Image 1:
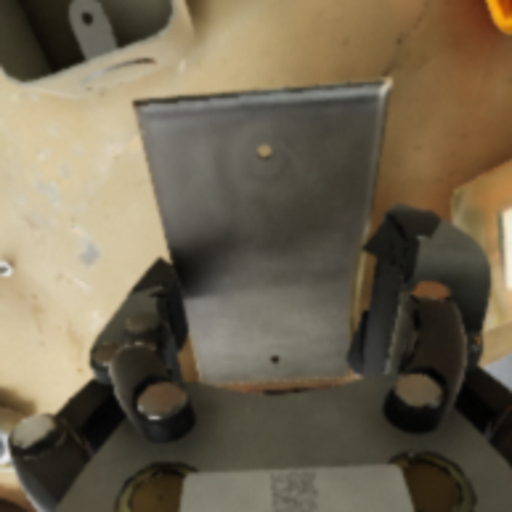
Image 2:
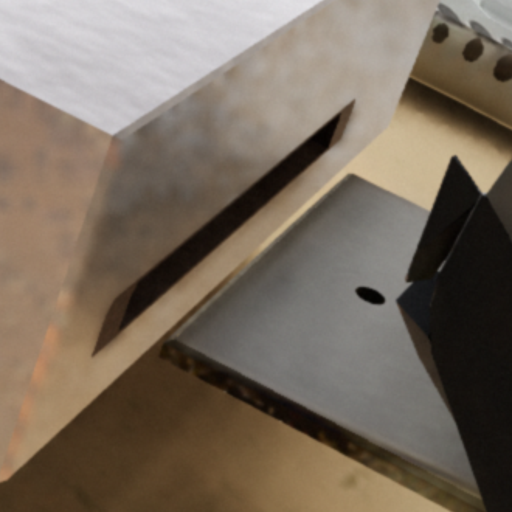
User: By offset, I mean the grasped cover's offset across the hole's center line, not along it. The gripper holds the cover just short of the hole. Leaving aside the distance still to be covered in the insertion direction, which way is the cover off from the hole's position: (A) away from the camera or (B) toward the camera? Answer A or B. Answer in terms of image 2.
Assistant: A
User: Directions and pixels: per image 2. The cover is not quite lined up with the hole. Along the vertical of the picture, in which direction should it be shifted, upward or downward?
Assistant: Upward
